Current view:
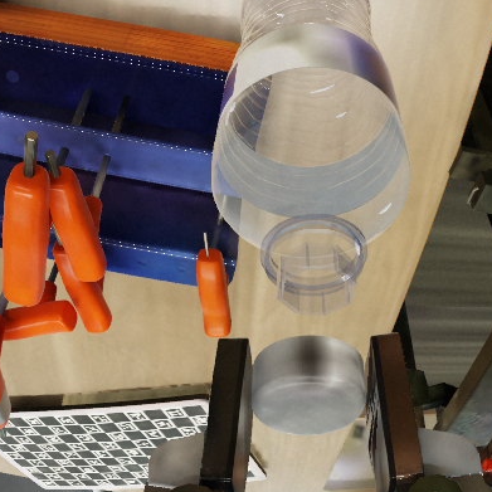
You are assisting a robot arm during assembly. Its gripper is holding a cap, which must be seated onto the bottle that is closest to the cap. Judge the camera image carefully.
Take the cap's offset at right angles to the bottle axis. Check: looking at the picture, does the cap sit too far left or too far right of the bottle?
Too far left

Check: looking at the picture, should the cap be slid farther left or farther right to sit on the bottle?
Farther right

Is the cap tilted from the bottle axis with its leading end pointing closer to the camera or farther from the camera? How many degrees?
Farther, 1°

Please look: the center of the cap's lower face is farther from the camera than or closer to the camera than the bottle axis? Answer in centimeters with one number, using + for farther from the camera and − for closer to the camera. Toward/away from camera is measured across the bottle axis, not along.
-0.22

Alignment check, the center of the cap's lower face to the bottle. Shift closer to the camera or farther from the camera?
Farther

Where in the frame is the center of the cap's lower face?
[308, 369]

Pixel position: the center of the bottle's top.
[316, 291]

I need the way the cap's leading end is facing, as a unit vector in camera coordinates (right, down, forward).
[0.01, -0.58, 0.82]

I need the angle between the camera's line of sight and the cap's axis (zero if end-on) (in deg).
56°

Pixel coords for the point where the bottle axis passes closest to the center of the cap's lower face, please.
[321, 373]

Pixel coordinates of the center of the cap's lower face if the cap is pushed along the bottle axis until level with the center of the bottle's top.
[305, 286]
